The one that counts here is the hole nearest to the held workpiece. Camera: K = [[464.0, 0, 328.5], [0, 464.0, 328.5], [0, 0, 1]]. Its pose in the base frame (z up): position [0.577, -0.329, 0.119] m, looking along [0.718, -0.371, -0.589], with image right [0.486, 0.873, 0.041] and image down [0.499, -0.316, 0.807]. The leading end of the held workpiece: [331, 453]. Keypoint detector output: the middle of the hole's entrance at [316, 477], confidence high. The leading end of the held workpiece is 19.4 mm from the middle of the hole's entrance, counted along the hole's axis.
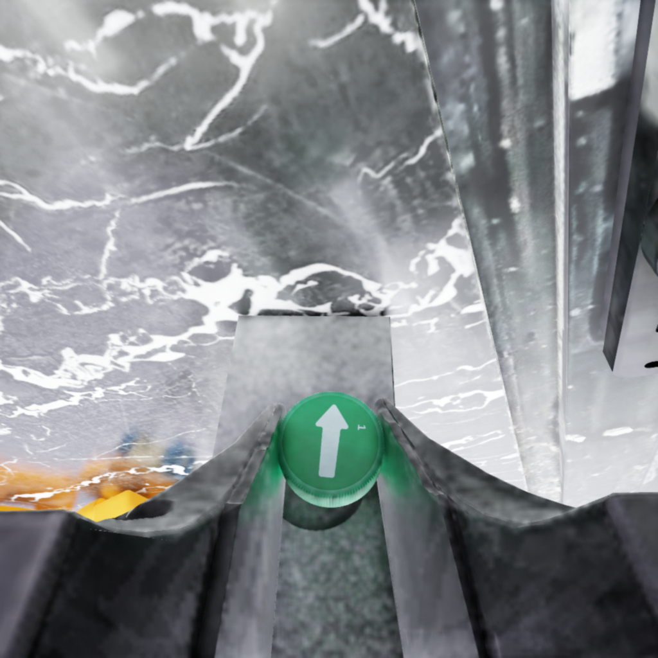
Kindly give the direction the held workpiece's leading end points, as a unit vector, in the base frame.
[0.88, -0.46, -0.10]

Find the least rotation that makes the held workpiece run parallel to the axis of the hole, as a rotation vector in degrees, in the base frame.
[-3, -5, 0]

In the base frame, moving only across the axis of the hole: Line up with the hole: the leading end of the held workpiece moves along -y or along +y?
-y

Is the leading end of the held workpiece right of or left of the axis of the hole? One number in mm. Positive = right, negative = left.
+5.1

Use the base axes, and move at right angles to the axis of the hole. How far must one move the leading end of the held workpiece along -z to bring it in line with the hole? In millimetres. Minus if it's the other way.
-0.3

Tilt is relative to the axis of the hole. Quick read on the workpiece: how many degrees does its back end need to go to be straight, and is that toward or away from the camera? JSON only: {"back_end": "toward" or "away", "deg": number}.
{"back_end": "away", "deg": 5}

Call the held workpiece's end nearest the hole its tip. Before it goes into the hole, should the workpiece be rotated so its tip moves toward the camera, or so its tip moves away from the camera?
It should be rotated so its tip moves toward the camera.

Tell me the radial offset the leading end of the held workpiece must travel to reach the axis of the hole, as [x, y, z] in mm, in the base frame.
[-2.3, -4.5, 0.3]
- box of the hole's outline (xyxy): [267, 430, 366, 530]
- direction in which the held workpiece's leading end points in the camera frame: [0.02, 0.51, 0.86]
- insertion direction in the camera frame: [0.03, 0.59, 0.81]
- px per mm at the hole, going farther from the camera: 3.1
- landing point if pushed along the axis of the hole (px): [332, 475]
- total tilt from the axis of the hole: 5 degrees
